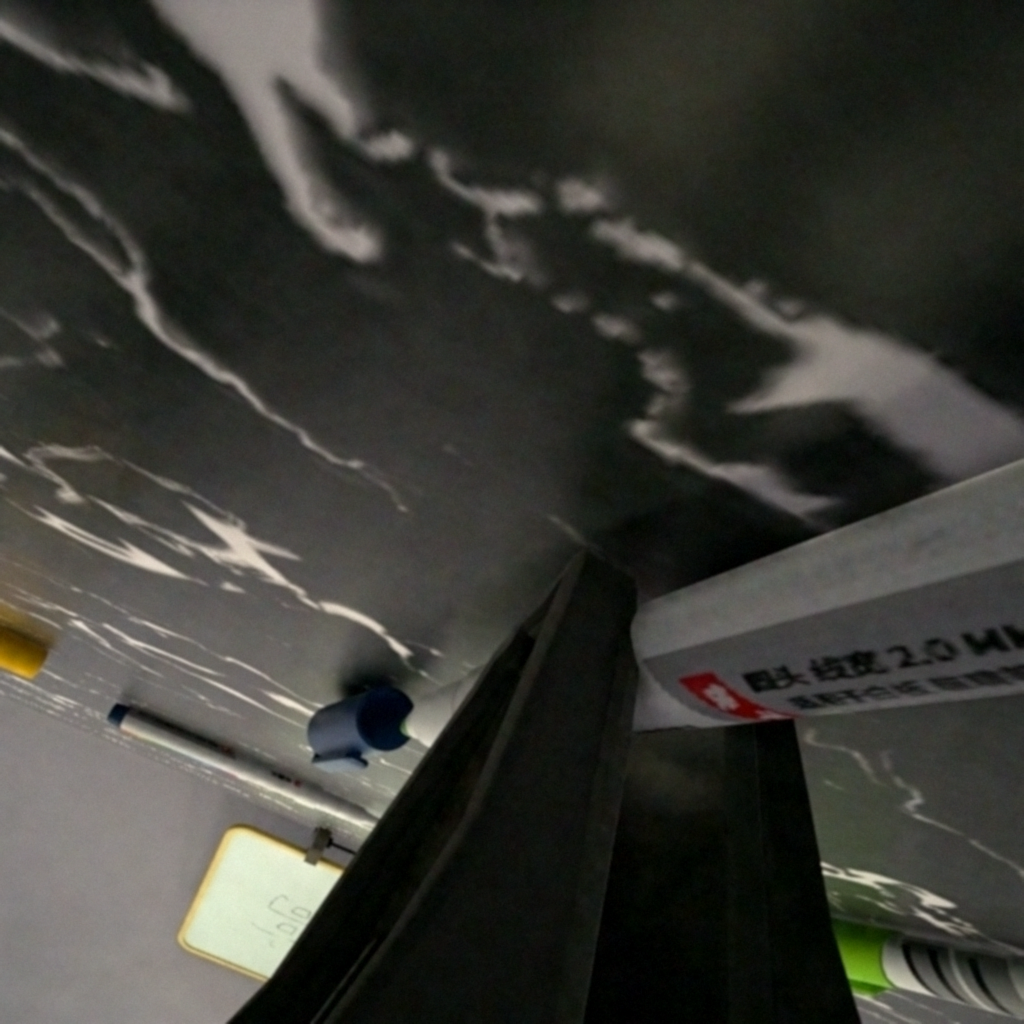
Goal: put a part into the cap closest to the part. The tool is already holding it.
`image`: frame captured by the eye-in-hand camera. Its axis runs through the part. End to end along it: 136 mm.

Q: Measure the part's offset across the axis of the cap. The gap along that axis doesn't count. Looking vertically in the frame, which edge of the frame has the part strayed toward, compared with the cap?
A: The bottom edge
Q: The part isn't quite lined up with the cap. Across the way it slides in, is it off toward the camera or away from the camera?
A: toward
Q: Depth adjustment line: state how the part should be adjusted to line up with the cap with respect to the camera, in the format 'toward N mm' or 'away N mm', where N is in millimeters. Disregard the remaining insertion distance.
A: away 1.7 mm
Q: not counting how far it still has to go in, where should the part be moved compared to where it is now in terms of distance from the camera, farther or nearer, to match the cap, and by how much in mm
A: farther, 1.7 mm
